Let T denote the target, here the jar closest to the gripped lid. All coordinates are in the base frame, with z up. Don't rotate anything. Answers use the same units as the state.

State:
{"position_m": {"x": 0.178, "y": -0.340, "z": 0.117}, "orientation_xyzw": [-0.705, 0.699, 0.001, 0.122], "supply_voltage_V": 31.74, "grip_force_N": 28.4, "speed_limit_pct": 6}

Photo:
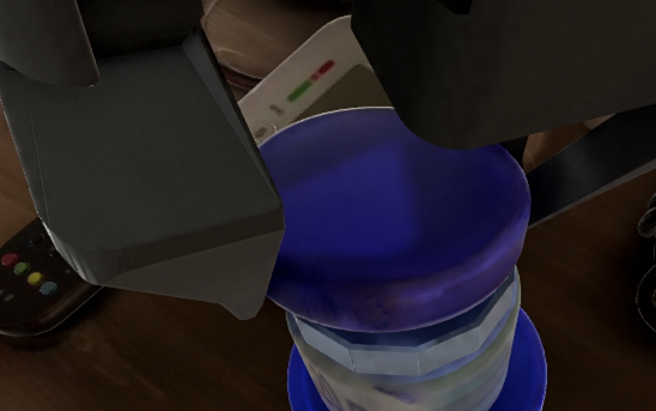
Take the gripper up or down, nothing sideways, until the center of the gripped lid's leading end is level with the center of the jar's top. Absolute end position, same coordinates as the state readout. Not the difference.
{"x": 0.178, "y": -0.340, "z": 0.111}
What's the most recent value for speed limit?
6%
